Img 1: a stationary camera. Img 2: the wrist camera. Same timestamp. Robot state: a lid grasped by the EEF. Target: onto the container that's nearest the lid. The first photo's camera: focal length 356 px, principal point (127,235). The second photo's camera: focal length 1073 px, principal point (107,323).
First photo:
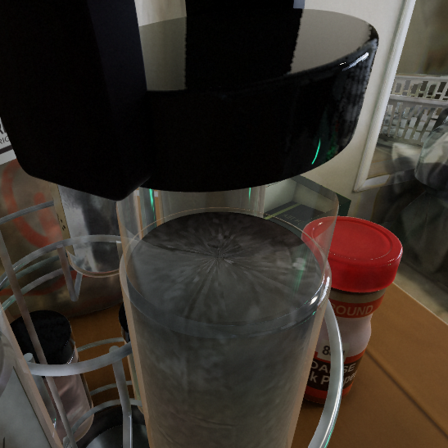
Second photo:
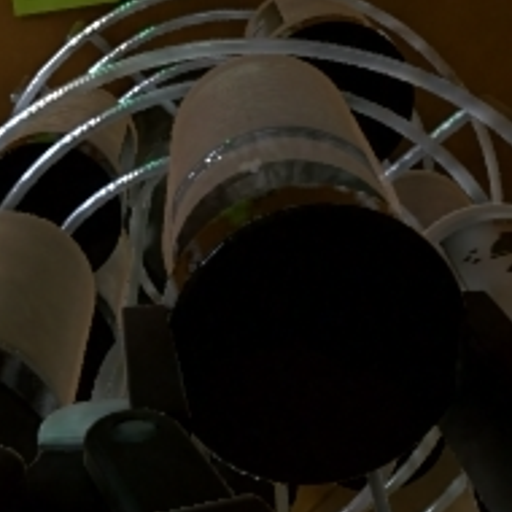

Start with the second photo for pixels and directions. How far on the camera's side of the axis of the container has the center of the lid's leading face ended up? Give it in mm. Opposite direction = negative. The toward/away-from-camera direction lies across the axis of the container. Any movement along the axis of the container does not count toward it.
-2.6

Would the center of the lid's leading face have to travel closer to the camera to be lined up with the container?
Yes

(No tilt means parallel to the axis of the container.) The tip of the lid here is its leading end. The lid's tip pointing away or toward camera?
away

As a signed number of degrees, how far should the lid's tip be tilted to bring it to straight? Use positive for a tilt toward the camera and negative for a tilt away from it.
+2°

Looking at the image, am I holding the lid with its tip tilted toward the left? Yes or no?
Yes

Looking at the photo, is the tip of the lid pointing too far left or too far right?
It's pointing too far left.

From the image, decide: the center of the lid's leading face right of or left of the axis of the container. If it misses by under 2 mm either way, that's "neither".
neither

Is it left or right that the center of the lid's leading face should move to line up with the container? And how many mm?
Left, 0.6 mm

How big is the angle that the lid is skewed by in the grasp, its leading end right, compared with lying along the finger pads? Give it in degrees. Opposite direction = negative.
0

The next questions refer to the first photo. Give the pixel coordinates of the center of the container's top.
(218,254)

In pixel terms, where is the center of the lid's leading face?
(204,120)

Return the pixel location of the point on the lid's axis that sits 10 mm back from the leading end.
(204,58)

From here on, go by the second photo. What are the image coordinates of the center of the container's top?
(282,246)

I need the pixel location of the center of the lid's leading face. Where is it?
(301,323)

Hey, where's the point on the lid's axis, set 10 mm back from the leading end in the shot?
(314,347)

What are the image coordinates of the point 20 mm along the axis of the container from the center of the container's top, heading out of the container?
(291,288)

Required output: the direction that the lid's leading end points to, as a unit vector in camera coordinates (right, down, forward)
[-0.02, -0.36, 0.93]

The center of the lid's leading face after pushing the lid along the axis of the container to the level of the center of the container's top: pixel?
(288,259)

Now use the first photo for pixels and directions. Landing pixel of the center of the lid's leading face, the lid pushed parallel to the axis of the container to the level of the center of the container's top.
(205,253)

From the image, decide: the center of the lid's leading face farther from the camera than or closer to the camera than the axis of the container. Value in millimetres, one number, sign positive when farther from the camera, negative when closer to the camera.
0.2
